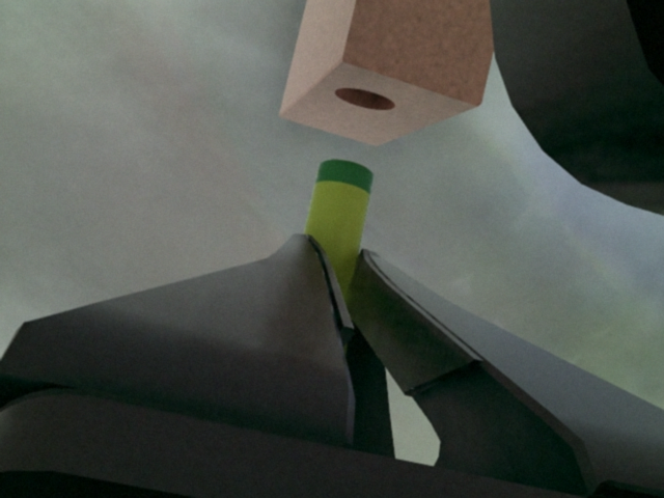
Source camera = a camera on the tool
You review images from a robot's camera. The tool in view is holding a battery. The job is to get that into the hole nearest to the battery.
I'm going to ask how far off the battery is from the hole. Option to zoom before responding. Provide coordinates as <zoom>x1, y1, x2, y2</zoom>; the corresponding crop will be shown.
<zoom>240, 0, 470, 230</zoom>
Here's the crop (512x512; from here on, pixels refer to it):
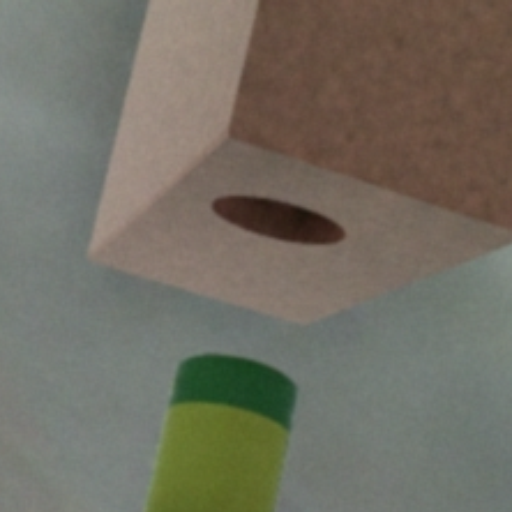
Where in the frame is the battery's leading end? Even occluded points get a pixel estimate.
(240, 364)
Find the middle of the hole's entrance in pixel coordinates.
(278, 221)
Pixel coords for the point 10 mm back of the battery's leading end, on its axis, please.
(216, 480)
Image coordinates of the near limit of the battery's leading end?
(245, 342)
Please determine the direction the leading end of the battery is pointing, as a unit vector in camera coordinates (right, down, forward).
[0.20, -0.95, 0.22]
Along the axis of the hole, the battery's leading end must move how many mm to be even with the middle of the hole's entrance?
13 mm
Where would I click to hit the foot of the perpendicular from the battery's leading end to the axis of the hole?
(243, 368)
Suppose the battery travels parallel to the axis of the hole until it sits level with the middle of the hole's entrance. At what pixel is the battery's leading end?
(276, 214)
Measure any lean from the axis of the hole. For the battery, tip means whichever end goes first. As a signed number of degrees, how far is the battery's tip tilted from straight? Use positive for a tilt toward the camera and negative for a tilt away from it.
-9.9°
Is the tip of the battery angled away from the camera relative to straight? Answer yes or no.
yes
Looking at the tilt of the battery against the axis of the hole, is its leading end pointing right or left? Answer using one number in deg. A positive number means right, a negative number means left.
-1.3
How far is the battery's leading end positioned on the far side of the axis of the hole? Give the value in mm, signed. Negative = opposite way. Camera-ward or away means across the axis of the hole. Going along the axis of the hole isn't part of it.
-2
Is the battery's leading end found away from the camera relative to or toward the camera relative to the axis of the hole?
toward
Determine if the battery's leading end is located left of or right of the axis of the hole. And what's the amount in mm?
0 mm
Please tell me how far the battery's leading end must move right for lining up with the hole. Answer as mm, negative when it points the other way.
0
